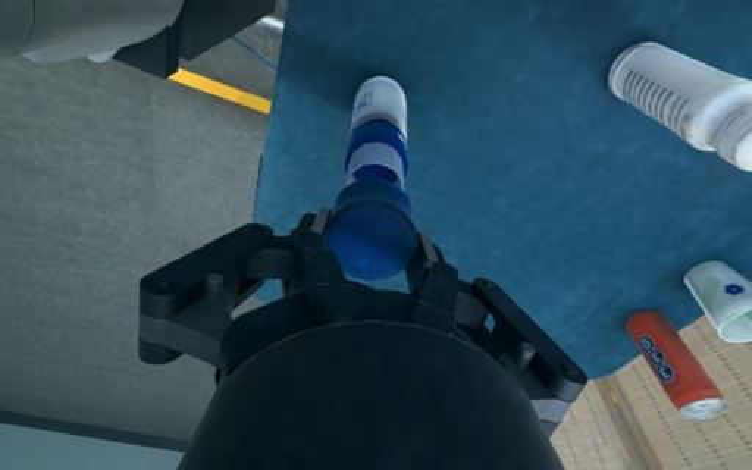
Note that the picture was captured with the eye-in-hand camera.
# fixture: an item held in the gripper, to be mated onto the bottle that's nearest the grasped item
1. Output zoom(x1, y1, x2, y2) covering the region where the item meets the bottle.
zoom(260, 100, 440, 280)
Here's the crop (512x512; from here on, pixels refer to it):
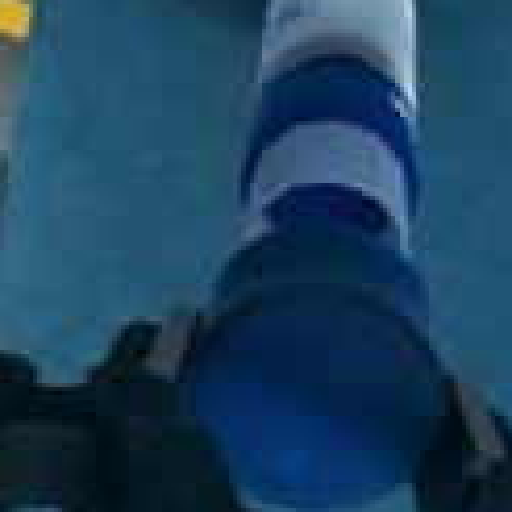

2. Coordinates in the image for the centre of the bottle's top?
[325, 251]

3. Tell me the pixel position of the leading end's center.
[319, 325]

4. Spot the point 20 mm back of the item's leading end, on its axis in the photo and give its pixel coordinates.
[316, 377]

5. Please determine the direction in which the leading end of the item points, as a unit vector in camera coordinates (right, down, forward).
[0.03, -0.54, 0.84]

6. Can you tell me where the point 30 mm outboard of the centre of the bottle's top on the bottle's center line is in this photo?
[320, 326]

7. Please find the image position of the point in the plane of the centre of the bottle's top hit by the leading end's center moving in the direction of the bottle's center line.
[325, 239]

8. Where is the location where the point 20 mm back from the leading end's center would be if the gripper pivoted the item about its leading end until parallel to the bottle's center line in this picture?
[315, 386]

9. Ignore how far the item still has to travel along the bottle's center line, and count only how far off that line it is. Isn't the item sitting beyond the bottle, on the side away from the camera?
No

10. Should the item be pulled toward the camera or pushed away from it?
pushed

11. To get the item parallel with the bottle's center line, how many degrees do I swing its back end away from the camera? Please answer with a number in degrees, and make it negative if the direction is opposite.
6

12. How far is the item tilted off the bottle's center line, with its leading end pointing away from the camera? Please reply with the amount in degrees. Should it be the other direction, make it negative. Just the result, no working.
6
